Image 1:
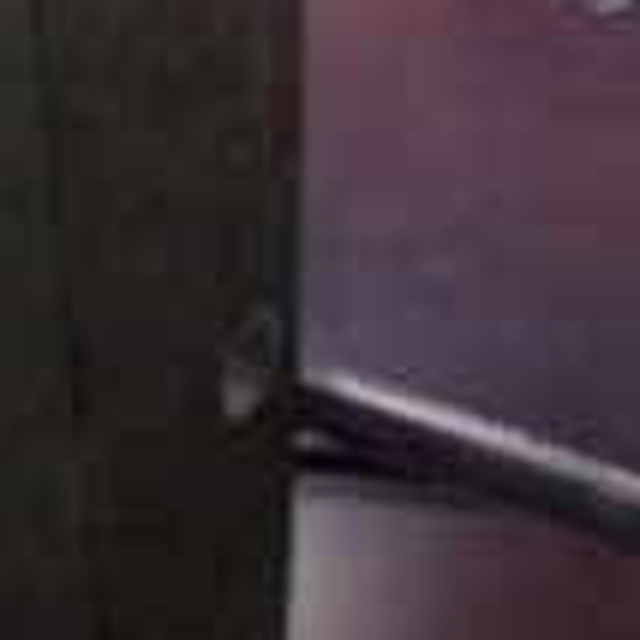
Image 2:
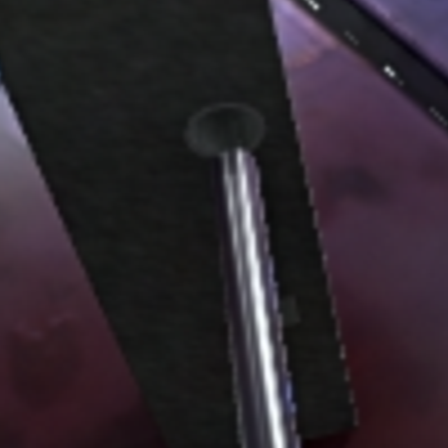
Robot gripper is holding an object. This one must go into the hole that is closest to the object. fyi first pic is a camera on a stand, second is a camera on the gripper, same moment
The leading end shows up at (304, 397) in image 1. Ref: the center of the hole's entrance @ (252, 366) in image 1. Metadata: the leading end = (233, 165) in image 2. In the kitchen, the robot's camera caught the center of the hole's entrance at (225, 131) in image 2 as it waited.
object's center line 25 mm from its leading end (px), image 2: (251, 270)
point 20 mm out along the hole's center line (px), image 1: (411, 422)
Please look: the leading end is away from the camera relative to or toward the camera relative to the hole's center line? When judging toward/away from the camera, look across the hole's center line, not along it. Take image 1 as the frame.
away
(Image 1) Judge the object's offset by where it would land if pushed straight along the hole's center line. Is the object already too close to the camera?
No
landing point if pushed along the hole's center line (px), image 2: (228, 139)
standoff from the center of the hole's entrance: 7 mm
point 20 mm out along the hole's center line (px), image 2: (241, 213)
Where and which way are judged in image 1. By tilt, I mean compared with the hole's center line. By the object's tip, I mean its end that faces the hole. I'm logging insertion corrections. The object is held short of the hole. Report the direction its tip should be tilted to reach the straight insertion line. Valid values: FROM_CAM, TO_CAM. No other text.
TO_CAM
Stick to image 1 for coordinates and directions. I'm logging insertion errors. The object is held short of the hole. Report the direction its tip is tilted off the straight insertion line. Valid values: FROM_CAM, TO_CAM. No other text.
FROM_CAM
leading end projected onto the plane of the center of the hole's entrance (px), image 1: (252, 379)
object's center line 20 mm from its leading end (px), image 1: (465, 452)
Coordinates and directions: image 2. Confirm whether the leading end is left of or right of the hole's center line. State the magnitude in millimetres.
0 mm
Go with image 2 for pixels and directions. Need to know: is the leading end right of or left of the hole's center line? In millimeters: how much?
0 mm
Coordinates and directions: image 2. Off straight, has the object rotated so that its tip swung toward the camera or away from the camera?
Away from the camera
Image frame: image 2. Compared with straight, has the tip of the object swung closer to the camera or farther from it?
farther
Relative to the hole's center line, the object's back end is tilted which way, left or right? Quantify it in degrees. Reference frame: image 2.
1.1° left
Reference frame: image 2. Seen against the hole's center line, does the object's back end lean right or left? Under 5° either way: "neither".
neither
